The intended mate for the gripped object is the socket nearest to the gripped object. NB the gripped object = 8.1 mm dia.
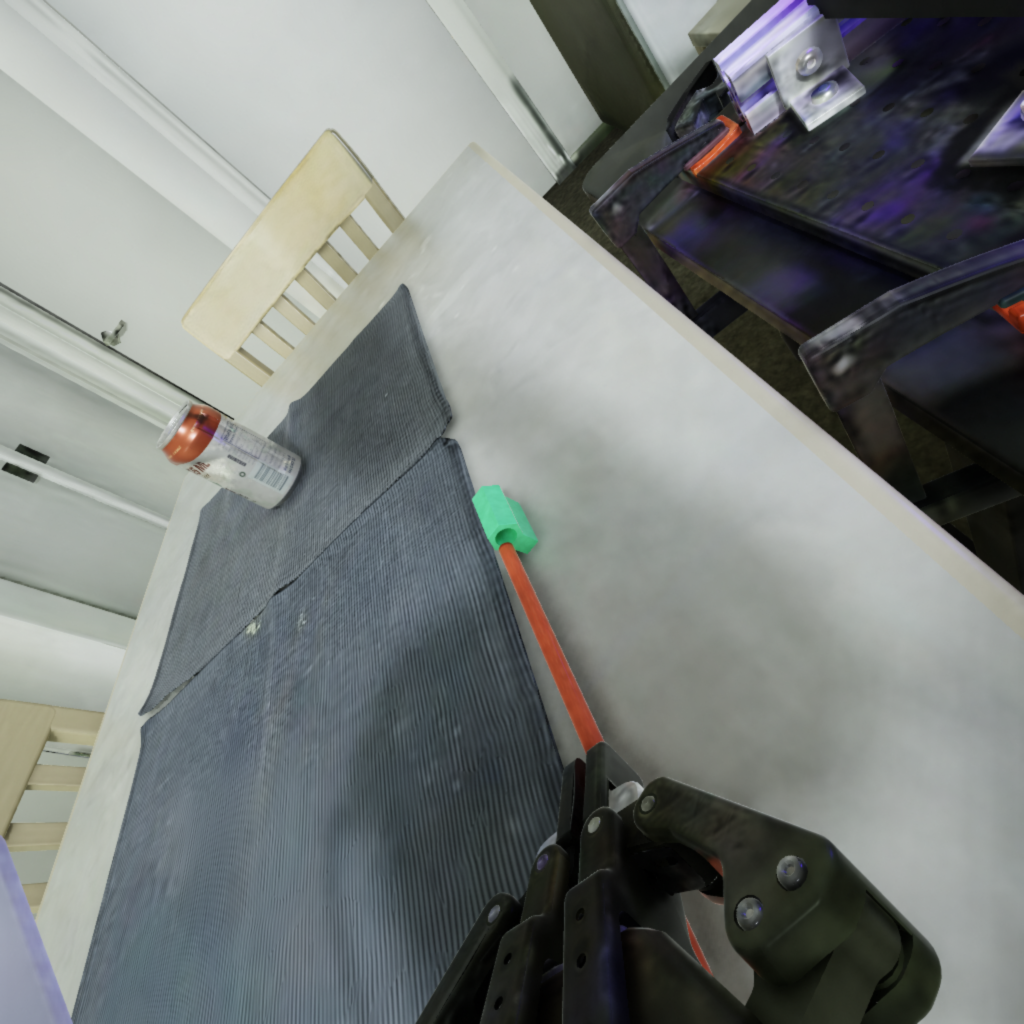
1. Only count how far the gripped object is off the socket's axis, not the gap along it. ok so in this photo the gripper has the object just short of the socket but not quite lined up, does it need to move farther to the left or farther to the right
farther to the right
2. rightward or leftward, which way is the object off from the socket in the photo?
leftward
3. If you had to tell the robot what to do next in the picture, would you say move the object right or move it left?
I'd say move it right.
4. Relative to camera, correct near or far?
Near
